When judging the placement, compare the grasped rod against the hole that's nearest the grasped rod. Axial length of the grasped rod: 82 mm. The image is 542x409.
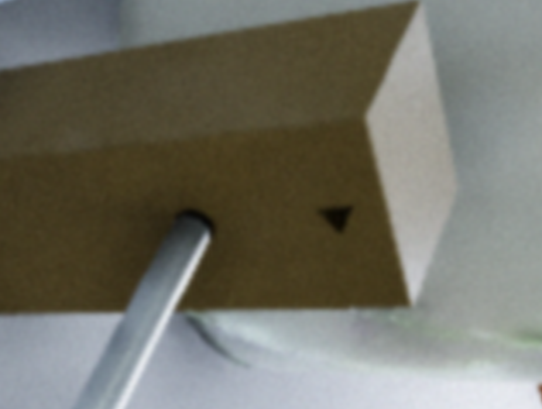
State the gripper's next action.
It's lined up and straight, so slide it straight in.
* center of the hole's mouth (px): (194, 226)
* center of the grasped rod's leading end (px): (190, 231)
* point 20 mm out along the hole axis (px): (143, 317)
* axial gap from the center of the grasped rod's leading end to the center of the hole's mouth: 1.0 mm
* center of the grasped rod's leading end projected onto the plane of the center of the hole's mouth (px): (192, 227)
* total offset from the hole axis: 0.4 mm
